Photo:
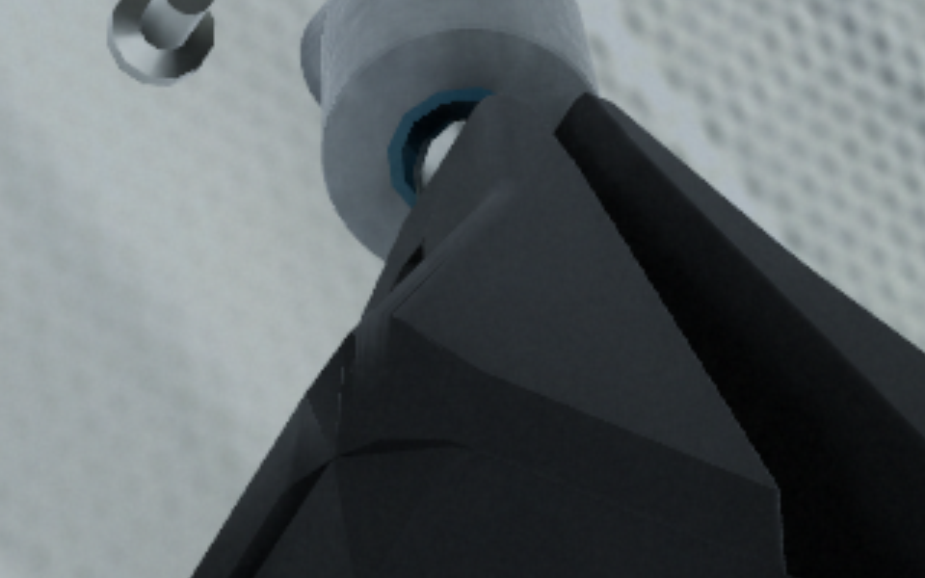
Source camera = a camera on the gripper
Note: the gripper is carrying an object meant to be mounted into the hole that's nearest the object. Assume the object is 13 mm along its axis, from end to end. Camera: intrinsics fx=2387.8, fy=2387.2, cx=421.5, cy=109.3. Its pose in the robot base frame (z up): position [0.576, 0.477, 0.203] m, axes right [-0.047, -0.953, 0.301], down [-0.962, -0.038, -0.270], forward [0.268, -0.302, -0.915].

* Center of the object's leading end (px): (470, 174)
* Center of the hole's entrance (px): (466, 158)
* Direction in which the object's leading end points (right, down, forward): [-0.24, -0.02, 0.97]
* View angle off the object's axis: 16 degrees
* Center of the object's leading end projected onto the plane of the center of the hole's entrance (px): (468, 161)
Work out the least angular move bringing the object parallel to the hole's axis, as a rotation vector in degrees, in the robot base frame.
[-10, -25, -1]
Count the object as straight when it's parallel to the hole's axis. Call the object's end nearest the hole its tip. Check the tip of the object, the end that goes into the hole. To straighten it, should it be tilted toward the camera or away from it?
Toward the camera
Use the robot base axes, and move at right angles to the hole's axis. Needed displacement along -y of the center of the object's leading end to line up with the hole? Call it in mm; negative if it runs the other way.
0
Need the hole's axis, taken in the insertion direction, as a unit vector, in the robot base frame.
[0.66, -0.22, -0.72]
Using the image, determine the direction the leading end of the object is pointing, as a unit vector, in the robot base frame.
[0.29, -0.06, -0.95]
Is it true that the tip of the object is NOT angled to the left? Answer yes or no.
no
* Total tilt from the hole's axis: 27 degrees
